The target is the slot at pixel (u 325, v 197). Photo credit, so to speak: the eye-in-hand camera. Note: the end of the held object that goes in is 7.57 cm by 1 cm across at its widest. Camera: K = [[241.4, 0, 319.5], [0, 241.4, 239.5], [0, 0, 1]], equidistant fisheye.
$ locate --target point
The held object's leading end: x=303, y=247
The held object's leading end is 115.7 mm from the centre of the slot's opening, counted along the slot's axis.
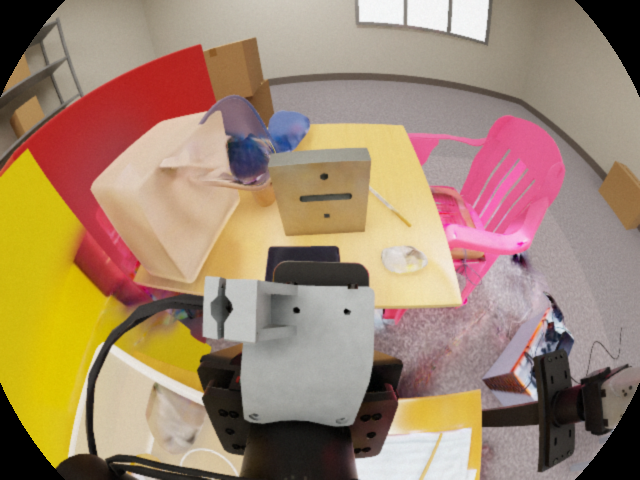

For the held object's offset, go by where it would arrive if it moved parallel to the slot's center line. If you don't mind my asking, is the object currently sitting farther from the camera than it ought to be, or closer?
closer

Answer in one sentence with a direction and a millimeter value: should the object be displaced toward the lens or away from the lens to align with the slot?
It should be displaced 29.3 mm away from the lens.

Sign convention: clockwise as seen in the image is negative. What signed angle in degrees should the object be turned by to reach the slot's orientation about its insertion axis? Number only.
5

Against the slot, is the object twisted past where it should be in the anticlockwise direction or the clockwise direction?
clockwise

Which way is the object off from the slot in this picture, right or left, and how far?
Left, 27.4 mm

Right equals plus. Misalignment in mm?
-27.4 mm
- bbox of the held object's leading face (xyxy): [269, 244, 338, 249]
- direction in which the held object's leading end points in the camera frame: [-0.03, -0.77, 0.63]
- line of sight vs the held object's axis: 52°
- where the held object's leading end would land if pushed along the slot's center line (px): x=306, y=181
